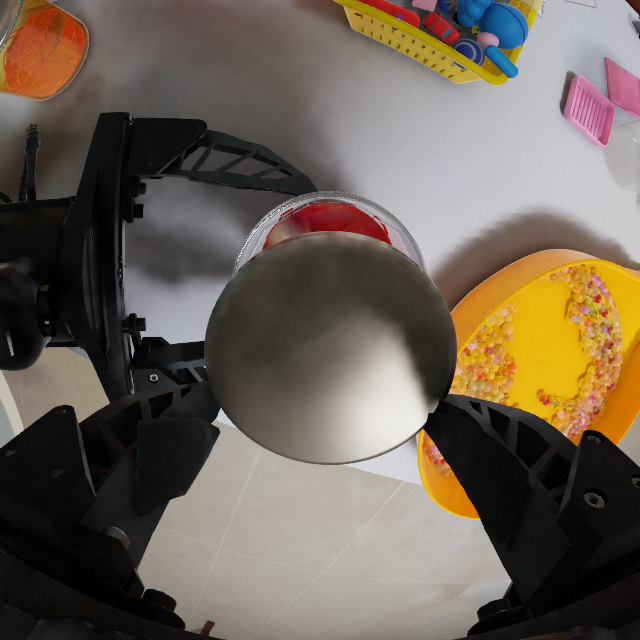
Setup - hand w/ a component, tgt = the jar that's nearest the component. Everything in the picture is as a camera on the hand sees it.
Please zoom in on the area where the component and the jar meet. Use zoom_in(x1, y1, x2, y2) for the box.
zoom_in(140, 170, 530, 560)
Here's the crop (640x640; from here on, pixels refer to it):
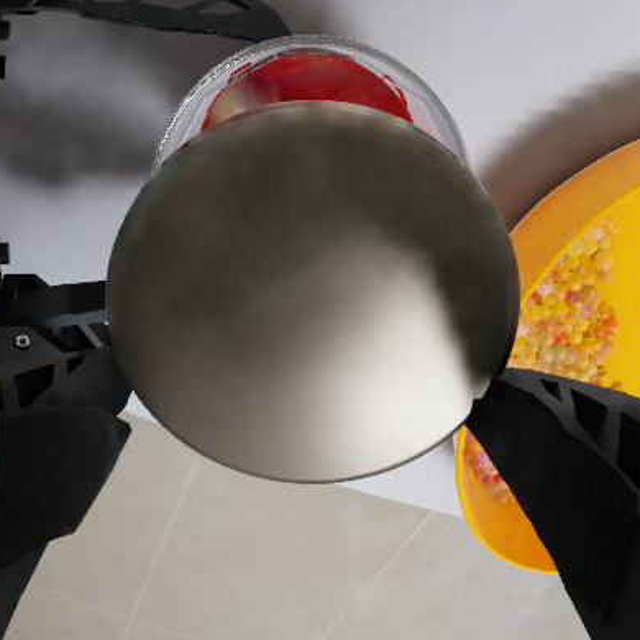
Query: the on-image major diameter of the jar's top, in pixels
327
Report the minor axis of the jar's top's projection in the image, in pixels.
314
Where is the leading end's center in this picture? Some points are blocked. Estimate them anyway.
(313, 309)
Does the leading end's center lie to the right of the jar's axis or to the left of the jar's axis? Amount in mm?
1.6 mm left
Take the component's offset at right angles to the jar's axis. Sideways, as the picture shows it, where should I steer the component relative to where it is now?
Further right
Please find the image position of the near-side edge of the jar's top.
(299, 37)
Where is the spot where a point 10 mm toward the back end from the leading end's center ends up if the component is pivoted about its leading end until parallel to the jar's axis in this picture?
(314, 332)
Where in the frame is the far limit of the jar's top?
(323, 354)
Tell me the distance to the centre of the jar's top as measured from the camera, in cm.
13.4 cm
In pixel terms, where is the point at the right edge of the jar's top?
(475, 197)
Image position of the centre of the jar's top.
(312, 208)
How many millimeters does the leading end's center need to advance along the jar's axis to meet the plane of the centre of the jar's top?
26.7 mm
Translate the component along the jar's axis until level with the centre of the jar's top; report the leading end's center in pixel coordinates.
(310, 262)
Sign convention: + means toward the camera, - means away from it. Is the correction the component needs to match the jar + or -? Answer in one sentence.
The correction is +.
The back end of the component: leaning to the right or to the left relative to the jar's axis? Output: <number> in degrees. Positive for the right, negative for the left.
-1
